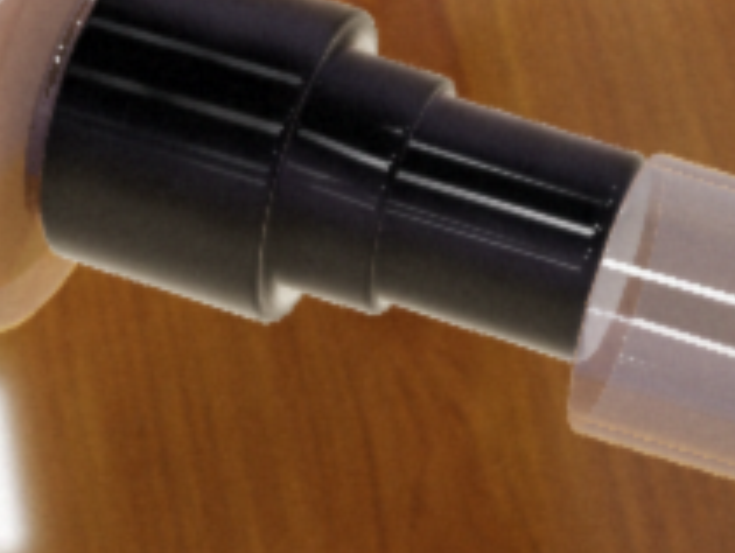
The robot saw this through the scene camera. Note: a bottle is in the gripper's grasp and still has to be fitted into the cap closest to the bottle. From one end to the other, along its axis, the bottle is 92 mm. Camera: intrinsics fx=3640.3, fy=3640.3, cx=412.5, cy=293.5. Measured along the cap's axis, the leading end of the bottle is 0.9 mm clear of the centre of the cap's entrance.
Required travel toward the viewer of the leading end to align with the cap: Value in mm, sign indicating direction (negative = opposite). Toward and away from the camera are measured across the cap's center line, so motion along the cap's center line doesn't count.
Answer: 1.9

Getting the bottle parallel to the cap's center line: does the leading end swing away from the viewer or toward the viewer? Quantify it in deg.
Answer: 1° toward

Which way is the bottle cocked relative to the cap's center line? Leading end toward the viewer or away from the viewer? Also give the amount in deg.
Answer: 1° away

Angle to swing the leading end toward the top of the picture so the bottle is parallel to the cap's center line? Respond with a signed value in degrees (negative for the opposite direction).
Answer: 1

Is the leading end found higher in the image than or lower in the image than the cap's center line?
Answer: higher

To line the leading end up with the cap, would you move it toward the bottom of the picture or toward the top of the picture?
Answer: down
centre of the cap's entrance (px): (617,292)
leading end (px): (618,261)
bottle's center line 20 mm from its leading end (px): (342,174)
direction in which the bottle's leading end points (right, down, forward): [0.93, 0.30, -0.21]
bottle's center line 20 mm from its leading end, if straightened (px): (341,178)
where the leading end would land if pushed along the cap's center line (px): (630,265)
